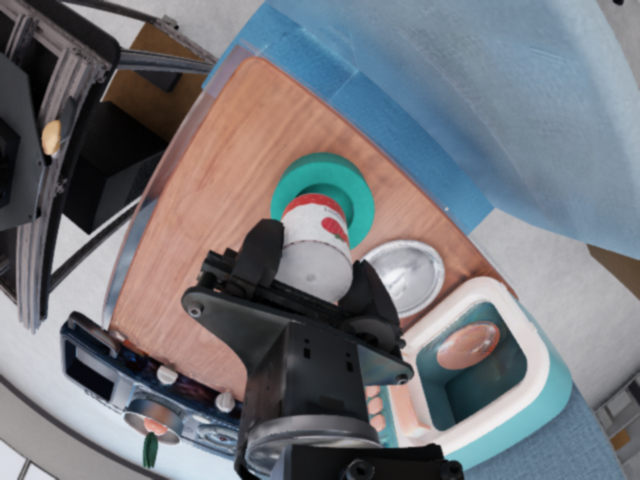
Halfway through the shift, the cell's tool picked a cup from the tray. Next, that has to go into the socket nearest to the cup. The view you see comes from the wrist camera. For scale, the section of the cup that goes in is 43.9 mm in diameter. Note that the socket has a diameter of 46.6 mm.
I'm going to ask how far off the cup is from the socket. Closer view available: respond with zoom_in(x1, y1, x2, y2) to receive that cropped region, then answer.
zoom_in(230, 150, 380, 300)
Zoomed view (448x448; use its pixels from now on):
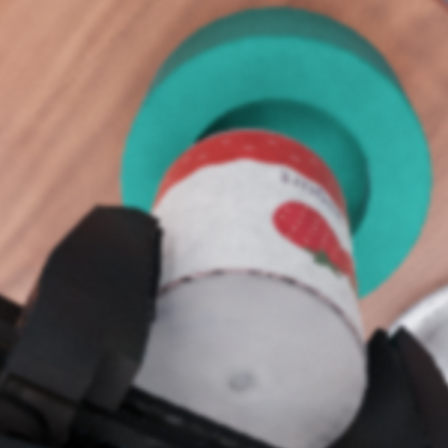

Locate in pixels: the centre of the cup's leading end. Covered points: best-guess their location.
(250, 215)

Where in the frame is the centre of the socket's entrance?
(276, 189)

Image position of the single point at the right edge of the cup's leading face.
(344, 216)

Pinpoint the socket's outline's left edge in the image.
(182, 188)

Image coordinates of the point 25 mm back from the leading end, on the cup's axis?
(246, 273)

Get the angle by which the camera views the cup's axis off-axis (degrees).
28.8

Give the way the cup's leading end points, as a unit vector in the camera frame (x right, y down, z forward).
[0.01, -0.53, 0.85]

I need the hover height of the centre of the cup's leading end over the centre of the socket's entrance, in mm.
16.8

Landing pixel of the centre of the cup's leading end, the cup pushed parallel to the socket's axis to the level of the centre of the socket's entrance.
(251, 186)

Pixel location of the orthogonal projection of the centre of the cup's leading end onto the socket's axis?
(277, 217)

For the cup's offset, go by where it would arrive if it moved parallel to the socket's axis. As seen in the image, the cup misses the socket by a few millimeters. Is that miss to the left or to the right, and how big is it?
To the left, 6.2 mm

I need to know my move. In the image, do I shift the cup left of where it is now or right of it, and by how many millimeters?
Right of it, 6.2 mm

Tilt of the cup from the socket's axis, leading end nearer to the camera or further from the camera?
nearer

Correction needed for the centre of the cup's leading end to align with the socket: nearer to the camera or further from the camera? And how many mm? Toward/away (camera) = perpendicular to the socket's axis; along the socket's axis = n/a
0.6 mm further

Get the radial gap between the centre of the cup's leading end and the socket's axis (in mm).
6.2
